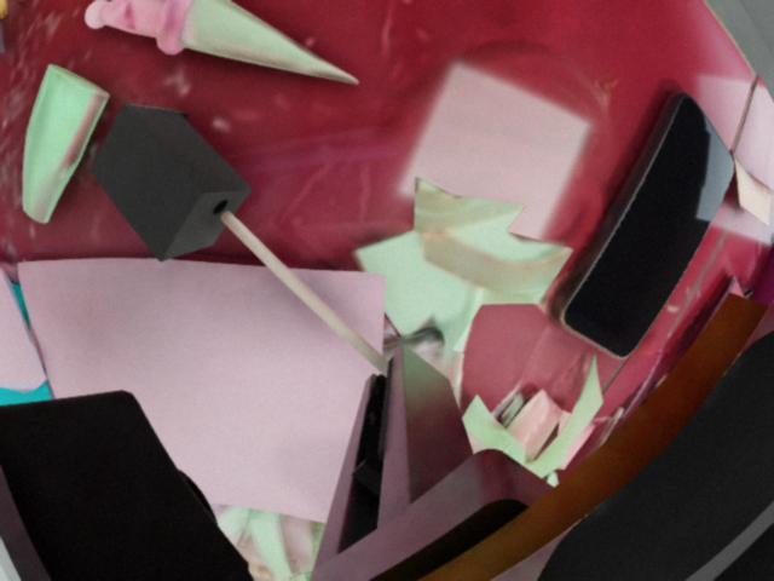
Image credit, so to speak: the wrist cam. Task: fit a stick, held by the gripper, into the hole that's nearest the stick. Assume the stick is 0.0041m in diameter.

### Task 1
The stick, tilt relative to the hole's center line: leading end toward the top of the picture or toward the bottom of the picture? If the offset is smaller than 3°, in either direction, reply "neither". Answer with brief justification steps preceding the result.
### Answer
Leading end at [224, 215]
50 mm back along its center line: [327, 314]
If it were straight, that would be at [326, 318]
The difference has a component of 3.7 px toward the top of the picture
At about 3.13 px/mm, that's 3.7 / 3.13 = 1.2 mm
Its tail end leans asin(1.2 / 50) = 1° that way, so its leading end points toward the bottom of the picture
Final answer: neither
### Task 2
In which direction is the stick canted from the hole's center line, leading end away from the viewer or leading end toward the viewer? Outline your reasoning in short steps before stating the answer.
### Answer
If it were straight, the stick would be seen about 69° from end-on
It's seen about 59° from end-on
Its tail end leans 69 - 59 = 10° toward the viewer, so its leading end points away from the viewer
Final answer: away
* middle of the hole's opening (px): [220, 207]
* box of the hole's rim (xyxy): [213, 199, 227, 214]
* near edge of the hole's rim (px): [217, 204]
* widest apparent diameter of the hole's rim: 19 px
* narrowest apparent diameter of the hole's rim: 7 px
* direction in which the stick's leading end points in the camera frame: [-0.74, -0.66, 0.08]
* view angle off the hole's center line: 67°
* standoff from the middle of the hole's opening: 3.2 mm
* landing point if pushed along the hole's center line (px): [219, 208]
